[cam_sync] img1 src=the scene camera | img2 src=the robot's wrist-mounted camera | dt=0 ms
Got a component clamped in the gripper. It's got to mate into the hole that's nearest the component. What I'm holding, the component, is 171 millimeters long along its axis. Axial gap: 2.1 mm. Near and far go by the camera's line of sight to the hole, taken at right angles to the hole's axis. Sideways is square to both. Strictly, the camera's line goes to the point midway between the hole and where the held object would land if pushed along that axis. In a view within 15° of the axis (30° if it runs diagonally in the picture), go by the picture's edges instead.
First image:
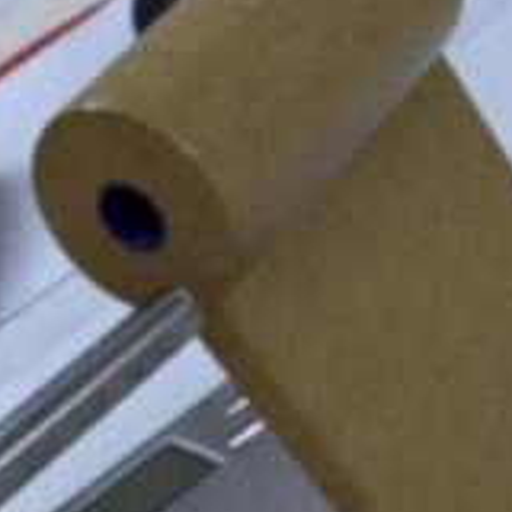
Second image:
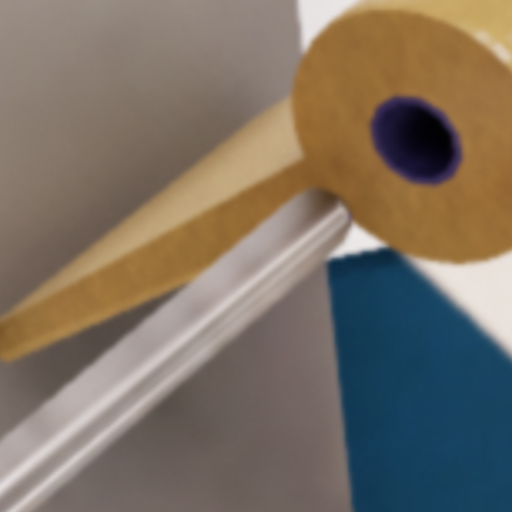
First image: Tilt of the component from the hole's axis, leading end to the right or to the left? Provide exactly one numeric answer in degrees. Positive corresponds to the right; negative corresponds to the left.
+6
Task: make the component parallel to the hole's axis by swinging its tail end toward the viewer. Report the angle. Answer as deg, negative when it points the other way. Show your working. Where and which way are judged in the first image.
Leading end at (184, 306)
10 mm back along its center line: (102, 377)
If it were straight, that would be at (111, 389)
The difference has a component of 1.7 px toward the viewer
At about 8.24 px/mm, that's 1.7 / 8.24 = 0.2 mm
Its tail end leans asin(0.2 / 10) = 1° that way, so its leading end points away from the viewer
=> -1
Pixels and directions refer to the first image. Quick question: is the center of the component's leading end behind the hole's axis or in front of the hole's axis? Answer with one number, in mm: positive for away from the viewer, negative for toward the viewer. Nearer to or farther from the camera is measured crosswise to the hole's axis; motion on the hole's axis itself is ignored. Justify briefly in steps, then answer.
The first image: leading end at (184, 306), hole at (131, 217)
The second image: leading end at (328, 211), hole at (415, 141)
Let g be the gap along the axis, d the offset away from the first image's camera, and s the offset to the right in the first image
s ≈ 7.3 mm
In the first image it looks 1.8 mm out along the axis: 0.76 g + 0.65 d - 0.03 s = 1.8
In the second image it looks 0.0 mm across the axis (down is positive): -1.0 d + 0.07 s = 0.0
Solving: g = 2.2 mm, d = 0.5 mm
=> +0.5
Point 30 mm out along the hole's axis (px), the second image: (80, 414)
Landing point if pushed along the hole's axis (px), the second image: (349, 194)
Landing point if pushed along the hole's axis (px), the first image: (199, 290)
